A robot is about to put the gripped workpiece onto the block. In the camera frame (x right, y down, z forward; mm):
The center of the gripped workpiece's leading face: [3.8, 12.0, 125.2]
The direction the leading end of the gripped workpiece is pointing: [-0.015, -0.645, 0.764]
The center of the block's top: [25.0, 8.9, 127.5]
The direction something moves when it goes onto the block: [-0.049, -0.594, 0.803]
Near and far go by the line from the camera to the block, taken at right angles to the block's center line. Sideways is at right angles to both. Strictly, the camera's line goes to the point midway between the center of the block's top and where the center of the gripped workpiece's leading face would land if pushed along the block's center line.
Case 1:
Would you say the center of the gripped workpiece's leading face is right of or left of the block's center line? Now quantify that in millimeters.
21 mm left

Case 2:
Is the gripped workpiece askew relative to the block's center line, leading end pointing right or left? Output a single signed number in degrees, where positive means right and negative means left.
3

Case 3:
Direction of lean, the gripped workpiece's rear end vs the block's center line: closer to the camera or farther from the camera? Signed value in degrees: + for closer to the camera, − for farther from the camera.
-3
